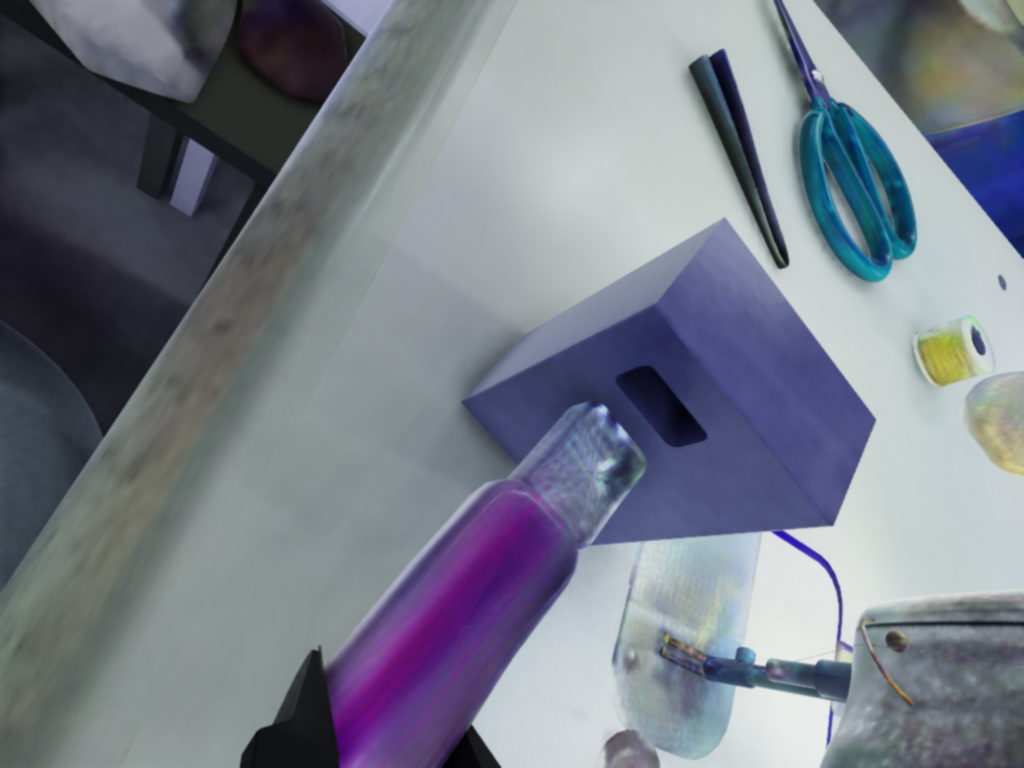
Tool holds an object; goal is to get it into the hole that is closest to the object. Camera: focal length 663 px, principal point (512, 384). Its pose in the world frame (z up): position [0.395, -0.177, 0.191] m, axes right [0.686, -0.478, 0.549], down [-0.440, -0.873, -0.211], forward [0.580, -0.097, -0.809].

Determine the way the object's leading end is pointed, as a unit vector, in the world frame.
[0.97, 0.22, 0.07]
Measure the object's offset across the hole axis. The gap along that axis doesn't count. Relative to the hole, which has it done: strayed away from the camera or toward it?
away
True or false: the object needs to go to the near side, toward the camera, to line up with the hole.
True
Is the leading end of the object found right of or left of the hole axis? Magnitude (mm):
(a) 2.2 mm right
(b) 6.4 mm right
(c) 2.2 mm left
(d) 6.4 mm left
d
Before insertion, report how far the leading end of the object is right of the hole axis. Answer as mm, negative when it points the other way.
-6.4
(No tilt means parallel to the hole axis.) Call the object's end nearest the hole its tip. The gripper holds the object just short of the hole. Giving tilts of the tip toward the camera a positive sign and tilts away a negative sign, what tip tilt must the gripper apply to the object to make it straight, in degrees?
-3°
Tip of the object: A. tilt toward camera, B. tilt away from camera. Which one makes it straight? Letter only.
B
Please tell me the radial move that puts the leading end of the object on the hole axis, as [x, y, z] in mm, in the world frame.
[0.3, -1.5, 10.8]
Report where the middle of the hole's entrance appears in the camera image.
(660, 407)
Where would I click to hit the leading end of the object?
(612, 430)
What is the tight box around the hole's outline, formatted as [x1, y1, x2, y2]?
[611, 362, 711, 449]
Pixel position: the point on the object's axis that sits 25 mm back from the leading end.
(557, 500)
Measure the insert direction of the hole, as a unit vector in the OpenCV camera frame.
[0.56, -0.62, 0.54]
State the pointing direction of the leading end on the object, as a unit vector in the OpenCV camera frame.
[0.60, -0.63, 0.49]
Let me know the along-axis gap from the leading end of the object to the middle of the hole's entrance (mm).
7.8
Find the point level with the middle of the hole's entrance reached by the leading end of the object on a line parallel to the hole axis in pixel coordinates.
(627, 411)
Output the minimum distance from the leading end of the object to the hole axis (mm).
11.0
